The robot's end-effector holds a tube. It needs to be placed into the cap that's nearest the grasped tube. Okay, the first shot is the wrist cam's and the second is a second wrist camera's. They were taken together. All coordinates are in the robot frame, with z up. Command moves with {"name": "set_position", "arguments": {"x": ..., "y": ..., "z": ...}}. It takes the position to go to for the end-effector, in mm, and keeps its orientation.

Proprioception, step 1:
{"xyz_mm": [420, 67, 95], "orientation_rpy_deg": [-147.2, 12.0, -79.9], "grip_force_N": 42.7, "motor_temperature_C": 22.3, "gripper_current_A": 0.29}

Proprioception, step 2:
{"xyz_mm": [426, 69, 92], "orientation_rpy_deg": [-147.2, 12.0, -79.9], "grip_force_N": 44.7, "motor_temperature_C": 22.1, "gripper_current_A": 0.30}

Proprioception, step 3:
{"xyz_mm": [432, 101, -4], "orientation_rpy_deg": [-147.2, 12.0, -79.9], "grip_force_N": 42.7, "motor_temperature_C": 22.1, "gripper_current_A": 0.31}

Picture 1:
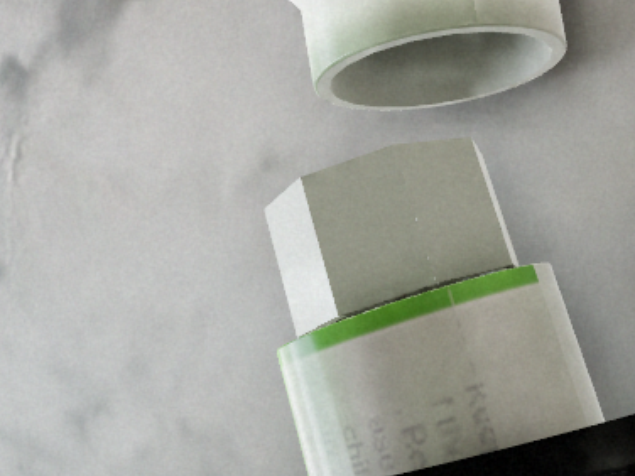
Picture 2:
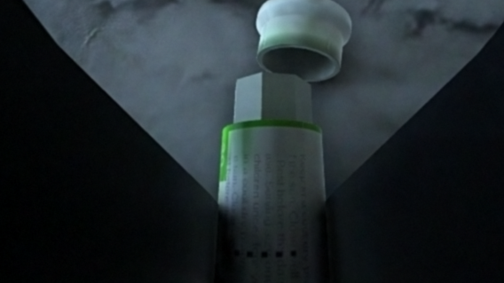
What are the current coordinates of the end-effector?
[432, 101, -4]

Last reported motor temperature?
22.1 C
